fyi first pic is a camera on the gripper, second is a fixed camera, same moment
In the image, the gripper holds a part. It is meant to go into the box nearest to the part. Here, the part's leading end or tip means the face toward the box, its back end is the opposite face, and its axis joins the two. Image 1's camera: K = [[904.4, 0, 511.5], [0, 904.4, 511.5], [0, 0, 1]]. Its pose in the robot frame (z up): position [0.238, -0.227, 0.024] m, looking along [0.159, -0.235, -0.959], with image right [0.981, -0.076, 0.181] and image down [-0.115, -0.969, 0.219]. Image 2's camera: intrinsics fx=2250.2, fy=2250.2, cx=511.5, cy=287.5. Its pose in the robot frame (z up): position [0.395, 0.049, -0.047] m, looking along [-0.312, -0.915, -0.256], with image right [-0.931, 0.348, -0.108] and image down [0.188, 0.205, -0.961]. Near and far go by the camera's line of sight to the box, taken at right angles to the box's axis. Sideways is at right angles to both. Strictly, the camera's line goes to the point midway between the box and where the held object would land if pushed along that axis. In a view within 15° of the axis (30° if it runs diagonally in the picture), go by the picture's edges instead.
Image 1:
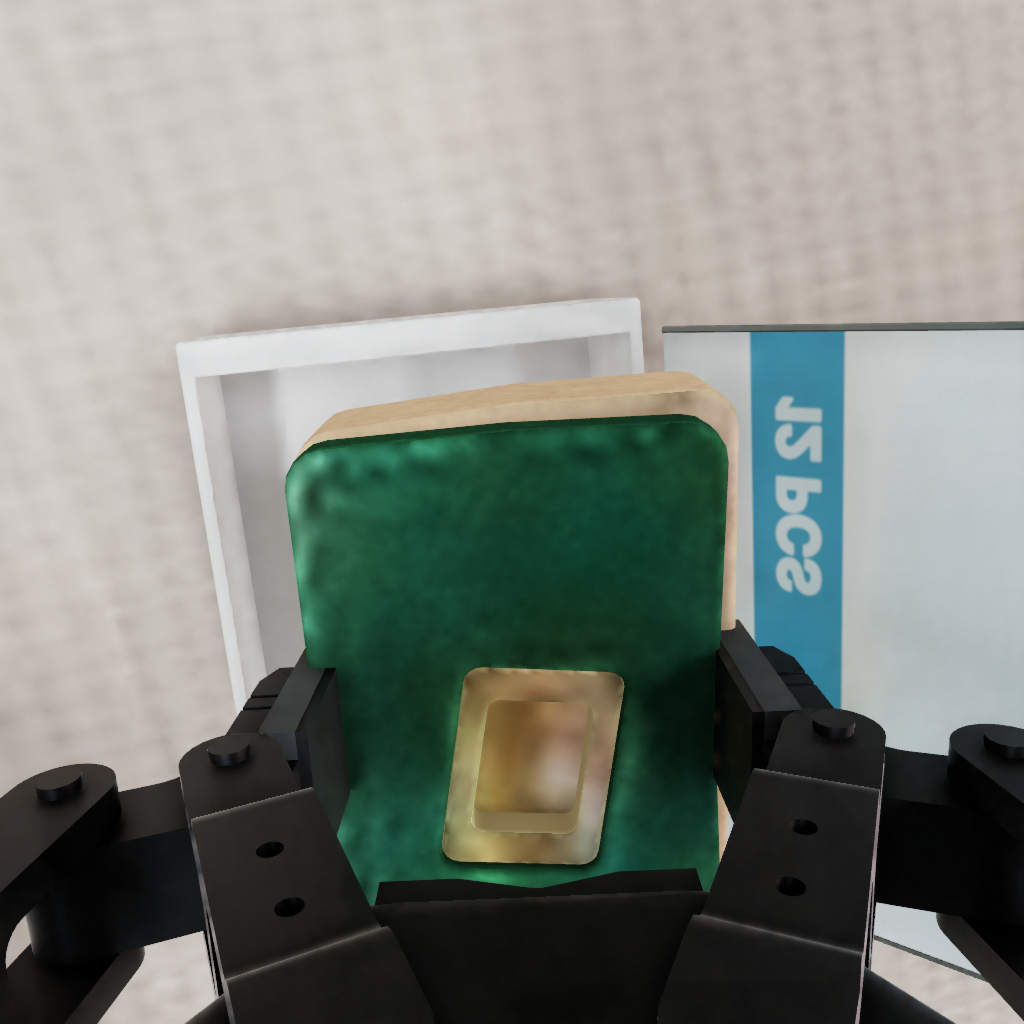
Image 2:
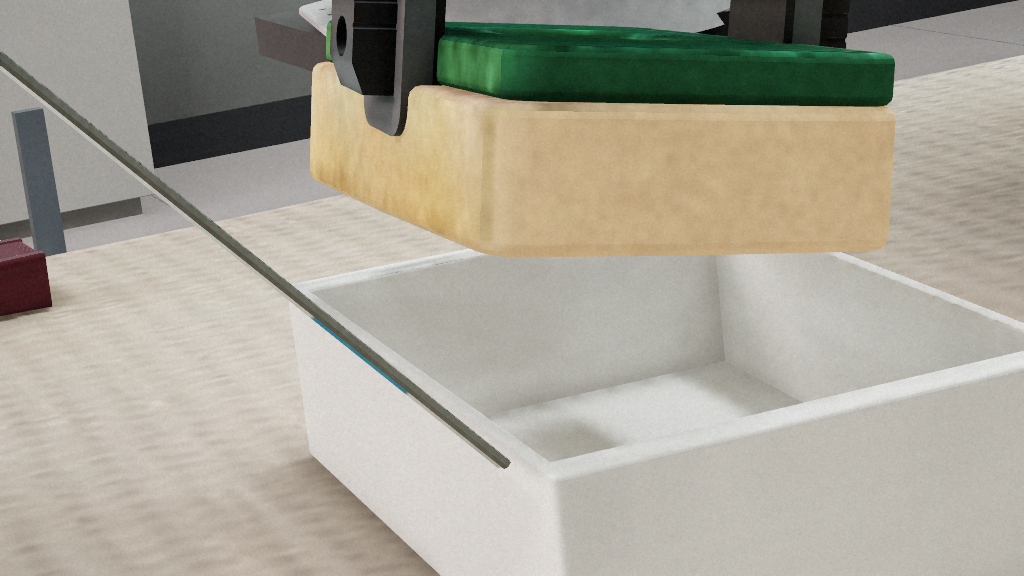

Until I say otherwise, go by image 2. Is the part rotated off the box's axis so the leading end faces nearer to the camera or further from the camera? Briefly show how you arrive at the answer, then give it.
If it were straight, the part would be seen about 77° from end-on
It's seen about 84° from end-on
Its back end leans 84 - 77 = 7° further from the camera, so its leading end points nearer to the camera
Answer: nearer
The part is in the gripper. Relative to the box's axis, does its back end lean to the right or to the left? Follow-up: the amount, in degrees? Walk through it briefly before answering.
Leading end at x=574, y=212
30 mm back along its center line: x=582, y=34
If it were straight, that would be at x=556, y=36
The difference has a component of 25.8 px to the right
At about 6.0 px/mm, that's 25.8 / 6.0 = 4.3 mm
Its back end leans asin(4.3 / 30) = 8° that way, so its leading end points to the left
Answer: right, 8°
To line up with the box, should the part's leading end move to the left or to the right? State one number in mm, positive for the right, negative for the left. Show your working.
Leading end at x=574, y=212, box at x=641, y=311
Gap along the axis ≈ 19.8 mm
Pushed straight in, it lands at x=586, y=323
Its miss has a component of 56.6 px to the left
Scale that way ≈ 5.8 px/mm
Offset = 56.6 / 5.8 = 9.8 mm
Answer: 9.8
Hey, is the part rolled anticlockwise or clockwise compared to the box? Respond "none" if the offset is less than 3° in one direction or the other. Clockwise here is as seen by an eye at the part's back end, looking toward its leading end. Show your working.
Across its leading end, its midline runs from x=374, y=212 to x=762, y=211
Matched to the box, that would run from x=375, y=212 to x=761, y=211
So it's rolled about 1° clockwise
Answer: none
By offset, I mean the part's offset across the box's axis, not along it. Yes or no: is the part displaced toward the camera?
Yes
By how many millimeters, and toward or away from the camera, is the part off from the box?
4.4 mm toward the camera.
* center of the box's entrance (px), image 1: x=453, y=650
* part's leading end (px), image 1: x=521, y=677
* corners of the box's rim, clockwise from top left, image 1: x=195, y=375, x=637, y=336, x=660, y=870, x=284, y=940
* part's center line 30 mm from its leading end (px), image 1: x=525, y=766
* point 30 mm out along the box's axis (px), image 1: x=474, y=712
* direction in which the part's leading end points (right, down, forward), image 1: [-0.01, -0.29, 0.96]
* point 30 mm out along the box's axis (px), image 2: x=625, y=142
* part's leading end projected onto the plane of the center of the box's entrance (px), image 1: x=503, y=640
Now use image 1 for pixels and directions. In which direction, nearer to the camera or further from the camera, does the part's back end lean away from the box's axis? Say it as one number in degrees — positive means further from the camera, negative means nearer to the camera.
0
